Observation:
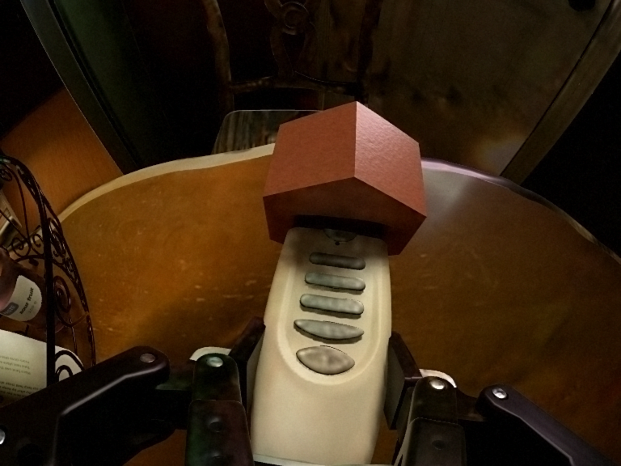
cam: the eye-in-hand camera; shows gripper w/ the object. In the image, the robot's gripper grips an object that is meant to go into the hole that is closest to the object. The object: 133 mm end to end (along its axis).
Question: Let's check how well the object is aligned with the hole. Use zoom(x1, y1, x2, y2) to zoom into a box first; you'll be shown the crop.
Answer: zoom(170, 106, 530, 466)
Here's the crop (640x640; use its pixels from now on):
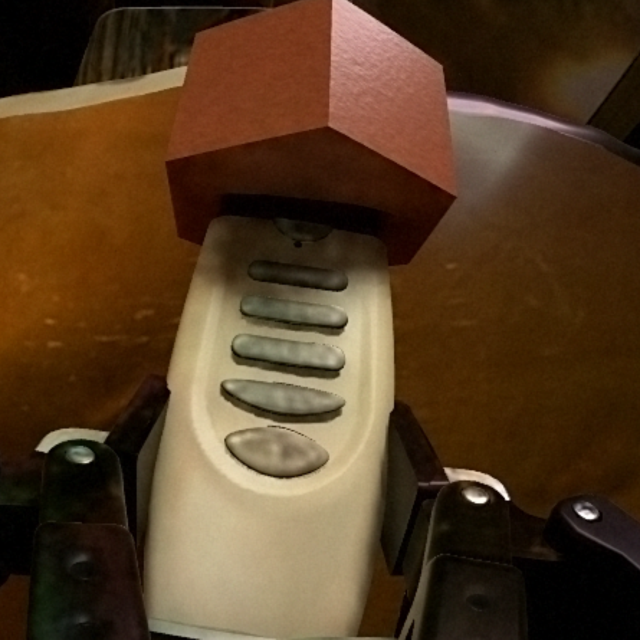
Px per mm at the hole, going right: 3.6
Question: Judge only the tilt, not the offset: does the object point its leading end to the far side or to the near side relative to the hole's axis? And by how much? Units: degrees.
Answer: 15° to the far side
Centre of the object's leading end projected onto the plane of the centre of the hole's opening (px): (297, 223)
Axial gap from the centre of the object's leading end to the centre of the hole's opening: 0.7 cm
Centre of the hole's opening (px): (303, 220)
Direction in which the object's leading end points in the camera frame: [0.13, -0.74, 0.66]
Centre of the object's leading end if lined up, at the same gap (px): (302, 242)
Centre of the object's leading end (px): (296, 244)
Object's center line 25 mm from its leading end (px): (288, 321)
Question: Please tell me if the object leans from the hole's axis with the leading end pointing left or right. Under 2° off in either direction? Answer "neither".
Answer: neither
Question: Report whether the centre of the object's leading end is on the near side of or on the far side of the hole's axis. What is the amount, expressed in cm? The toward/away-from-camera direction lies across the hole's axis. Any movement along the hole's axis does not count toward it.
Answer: 0.2 cm to the far side
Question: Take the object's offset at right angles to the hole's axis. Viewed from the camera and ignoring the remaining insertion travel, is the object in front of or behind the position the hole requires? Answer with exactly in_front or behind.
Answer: behind
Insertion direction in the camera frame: [0.11, -0.89, 0.45]
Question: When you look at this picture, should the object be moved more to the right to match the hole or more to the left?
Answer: right
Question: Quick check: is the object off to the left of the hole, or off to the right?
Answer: It's off to the left.
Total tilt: 15°
